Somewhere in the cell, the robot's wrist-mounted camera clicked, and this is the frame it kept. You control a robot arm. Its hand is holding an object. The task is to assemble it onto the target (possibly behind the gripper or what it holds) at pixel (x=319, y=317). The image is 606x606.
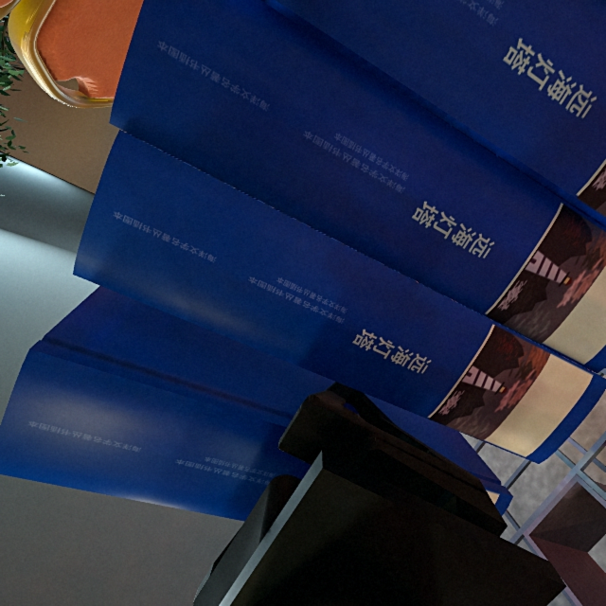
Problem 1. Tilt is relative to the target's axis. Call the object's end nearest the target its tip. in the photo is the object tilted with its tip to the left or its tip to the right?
right
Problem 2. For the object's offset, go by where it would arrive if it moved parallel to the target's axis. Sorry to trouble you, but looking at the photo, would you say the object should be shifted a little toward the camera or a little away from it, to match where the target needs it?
away
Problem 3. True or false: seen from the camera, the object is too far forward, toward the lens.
True
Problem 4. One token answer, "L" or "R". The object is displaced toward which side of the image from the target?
L
